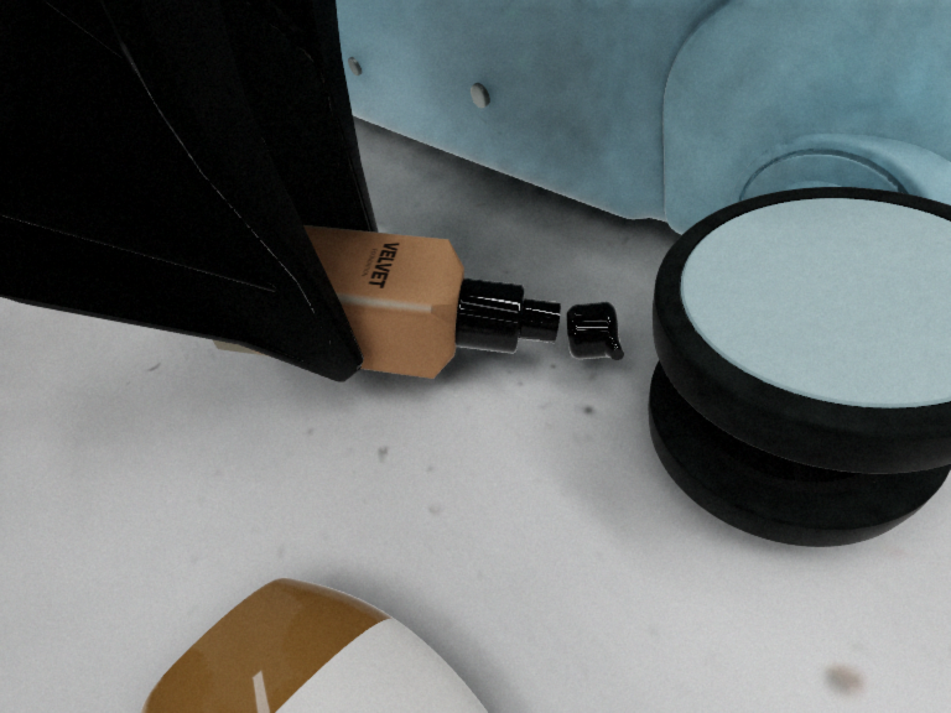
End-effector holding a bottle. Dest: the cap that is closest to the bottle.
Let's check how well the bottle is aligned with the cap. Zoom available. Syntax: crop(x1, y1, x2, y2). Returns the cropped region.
crop(390, 210, 590, 410)
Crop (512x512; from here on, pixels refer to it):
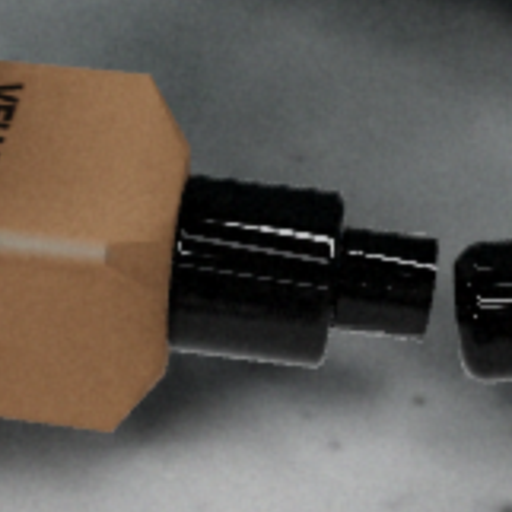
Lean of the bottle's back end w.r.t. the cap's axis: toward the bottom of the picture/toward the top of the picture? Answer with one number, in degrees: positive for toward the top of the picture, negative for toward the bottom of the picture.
12
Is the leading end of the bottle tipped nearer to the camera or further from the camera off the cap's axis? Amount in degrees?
11° further
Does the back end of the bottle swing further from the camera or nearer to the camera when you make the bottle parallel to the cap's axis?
further
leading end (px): [428, 288]
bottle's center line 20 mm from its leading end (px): [242, 266]
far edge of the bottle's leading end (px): [422, 287]
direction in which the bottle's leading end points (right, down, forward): [0.99, 0.12, -0.04]
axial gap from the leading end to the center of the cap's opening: 0.29 cm
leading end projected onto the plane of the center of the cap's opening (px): [456, 286]
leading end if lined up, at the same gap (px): [430, 316]
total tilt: 16°
